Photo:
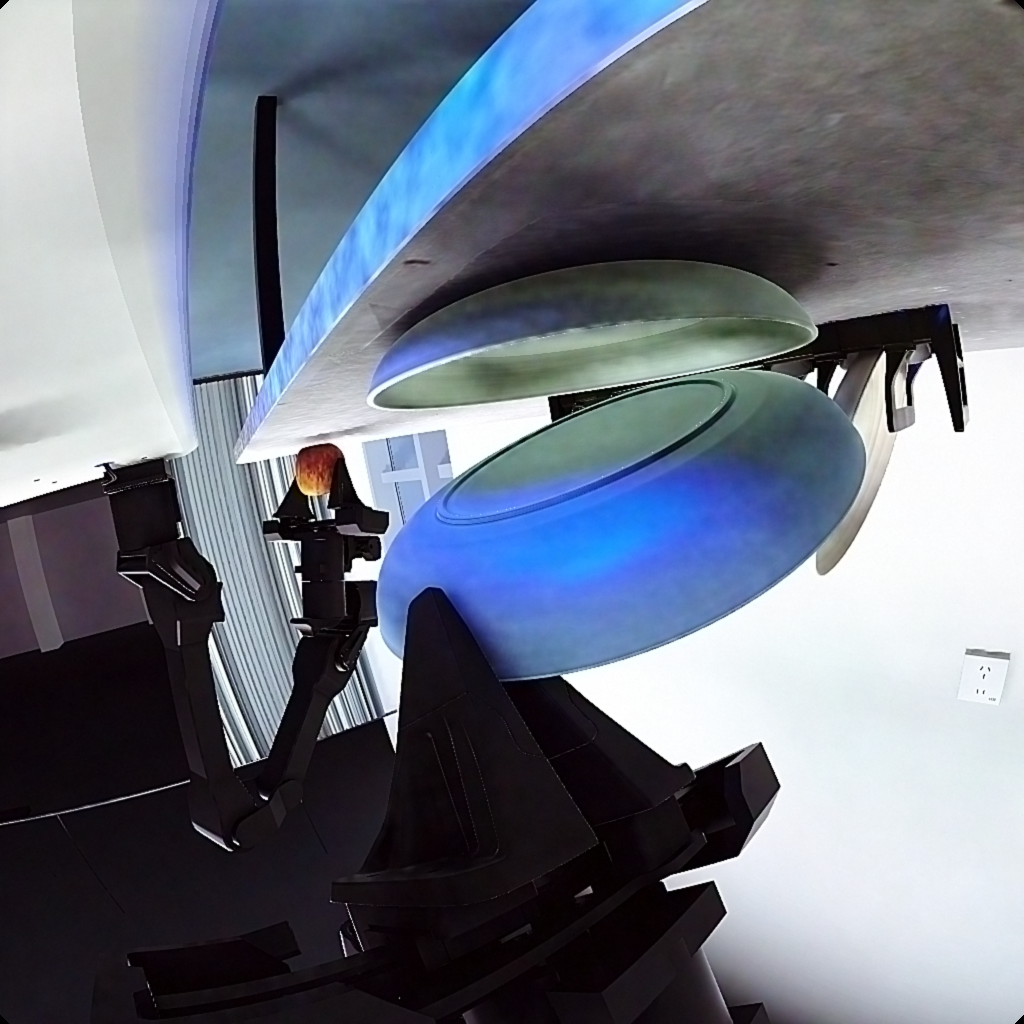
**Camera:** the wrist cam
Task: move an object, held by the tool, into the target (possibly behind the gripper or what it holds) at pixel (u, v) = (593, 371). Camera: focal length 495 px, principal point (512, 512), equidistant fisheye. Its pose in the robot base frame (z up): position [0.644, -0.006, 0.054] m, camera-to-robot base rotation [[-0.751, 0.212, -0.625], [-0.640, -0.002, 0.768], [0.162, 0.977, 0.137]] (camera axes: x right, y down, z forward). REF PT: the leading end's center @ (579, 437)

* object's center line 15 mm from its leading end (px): (594, 472)
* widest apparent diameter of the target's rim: 443 px
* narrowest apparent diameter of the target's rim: 60 px
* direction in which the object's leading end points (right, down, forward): [-0.42, -0.86, -0.28]
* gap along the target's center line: 27.6 mm
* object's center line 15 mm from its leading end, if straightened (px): (585, 476)
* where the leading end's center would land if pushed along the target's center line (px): (568, 365)

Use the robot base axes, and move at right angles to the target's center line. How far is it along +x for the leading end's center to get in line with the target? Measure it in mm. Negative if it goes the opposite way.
-31.7

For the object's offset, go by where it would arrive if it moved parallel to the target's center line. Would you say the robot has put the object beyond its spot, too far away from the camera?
No

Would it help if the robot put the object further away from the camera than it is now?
Yes

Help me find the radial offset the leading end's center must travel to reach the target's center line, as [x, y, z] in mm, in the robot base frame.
[-31.7, 13.8, 0.0]

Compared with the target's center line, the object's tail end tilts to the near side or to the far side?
far side

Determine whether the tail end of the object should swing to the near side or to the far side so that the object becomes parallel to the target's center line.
near side

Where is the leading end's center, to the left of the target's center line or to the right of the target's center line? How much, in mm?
left, 9.9 mm

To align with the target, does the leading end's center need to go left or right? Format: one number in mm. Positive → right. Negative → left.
9.9

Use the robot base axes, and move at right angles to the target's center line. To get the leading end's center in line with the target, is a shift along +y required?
yes

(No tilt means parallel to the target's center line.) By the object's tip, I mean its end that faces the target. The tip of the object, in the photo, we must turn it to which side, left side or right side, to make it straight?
right

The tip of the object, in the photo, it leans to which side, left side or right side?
left

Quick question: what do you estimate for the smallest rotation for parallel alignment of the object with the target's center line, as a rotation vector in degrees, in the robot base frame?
[-3, 18, 0]
